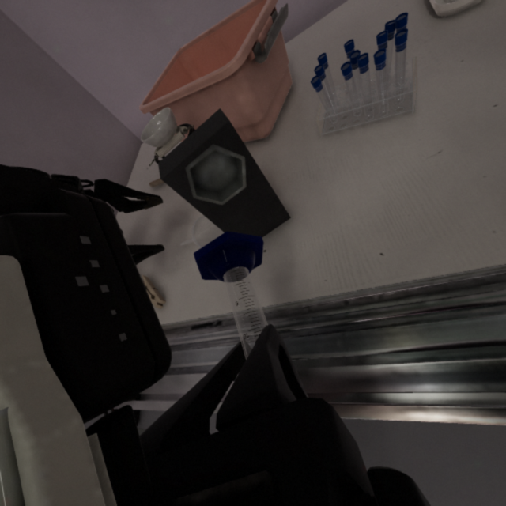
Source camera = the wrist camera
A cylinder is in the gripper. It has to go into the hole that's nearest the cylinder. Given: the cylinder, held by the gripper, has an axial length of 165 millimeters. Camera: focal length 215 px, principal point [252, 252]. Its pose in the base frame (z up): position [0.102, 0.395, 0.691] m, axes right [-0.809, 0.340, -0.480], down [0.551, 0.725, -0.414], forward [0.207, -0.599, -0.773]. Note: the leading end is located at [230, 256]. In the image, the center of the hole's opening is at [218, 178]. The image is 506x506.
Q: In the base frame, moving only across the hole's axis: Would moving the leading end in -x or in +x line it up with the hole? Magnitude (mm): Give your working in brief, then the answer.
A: Move right ≈ 18.0 mm, along [-0.95, 0.00, -0.32]
Move away from the camera ≈ 1.8 mm, along [0.32, 0.00, -0.95]
x: 18.0 × -0.95 + 1.8 × 0.32 = -16.5 mm
Final answer: -x, 16.5 mm

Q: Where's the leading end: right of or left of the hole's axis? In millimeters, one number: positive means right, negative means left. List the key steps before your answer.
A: Leading end at [230, 256], hole at [218, 178]
Gap along the axis ≈ 109.3 mm
Pushed straight in, it lands at [202, 182]
Its miss has a component of 16.4 px left
Scale that way ≈ 0.91 px/mm
Offset = 16.4 / 0.91 = 18.0 mm
Final answer: -18.0

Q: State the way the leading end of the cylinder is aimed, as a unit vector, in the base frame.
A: [-0.06, -1.00, 0.03]

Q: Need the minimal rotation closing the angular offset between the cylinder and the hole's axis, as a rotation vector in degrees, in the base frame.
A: [2, 0, 3]

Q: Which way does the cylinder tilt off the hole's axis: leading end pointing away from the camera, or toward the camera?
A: Toward

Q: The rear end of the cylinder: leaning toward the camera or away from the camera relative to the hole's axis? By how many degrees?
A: Away, 3°

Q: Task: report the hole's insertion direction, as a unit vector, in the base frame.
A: [0.00, -1.00, 0.00]
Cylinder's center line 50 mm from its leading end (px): [249, 315]
